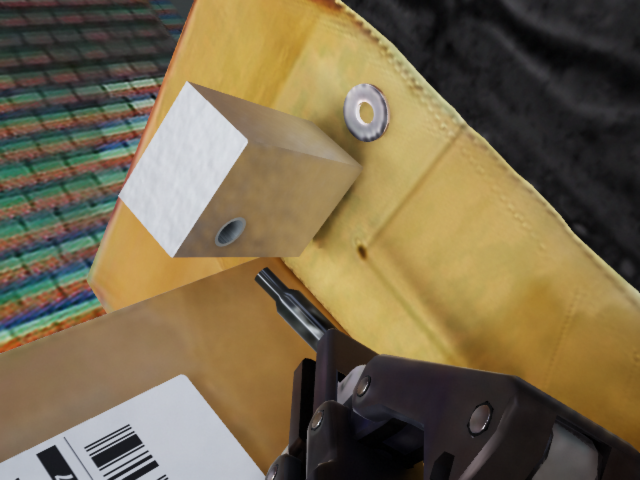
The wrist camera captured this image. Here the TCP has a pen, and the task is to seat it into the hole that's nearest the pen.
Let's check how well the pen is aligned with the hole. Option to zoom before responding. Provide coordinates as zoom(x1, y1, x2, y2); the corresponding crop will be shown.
zoom(170, 170, 350, 350)
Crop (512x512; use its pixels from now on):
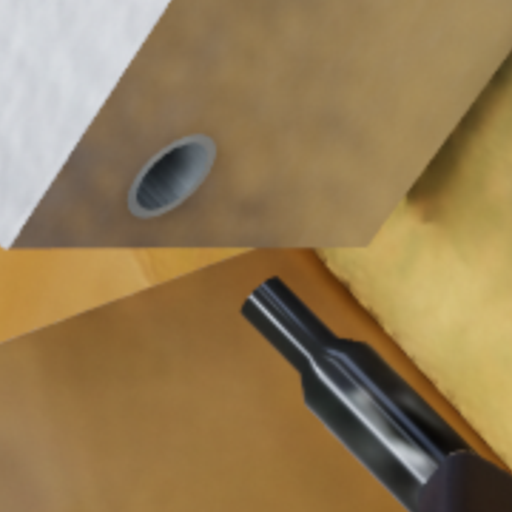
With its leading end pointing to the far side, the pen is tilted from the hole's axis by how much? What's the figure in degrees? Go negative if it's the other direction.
-9
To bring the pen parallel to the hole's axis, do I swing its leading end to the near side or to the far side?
far side
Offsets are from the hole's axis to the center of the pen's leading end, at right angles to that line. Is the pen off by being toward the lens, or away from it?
Toward the lens, 7.4 mm.
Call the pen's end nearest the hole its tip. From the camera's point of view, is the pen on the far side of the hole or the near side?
The near side
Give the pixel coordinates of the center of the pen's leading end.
[259, 295]
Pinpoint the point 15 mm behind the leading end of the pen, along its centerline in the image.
[349, 387]
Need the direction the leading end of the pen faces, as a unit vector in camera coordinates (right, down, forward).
[-0.69, -0.67, 0.26]
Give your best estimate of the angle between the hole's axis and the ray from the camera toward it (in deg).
61
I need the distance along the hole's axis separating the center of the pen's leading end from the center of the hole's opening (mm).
23.3
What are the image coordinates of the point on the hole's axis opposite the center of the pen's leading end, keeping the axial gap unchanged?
[290, 303]
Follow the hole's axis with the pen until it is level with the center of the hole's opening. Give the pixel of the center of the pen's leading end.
[139, 165]
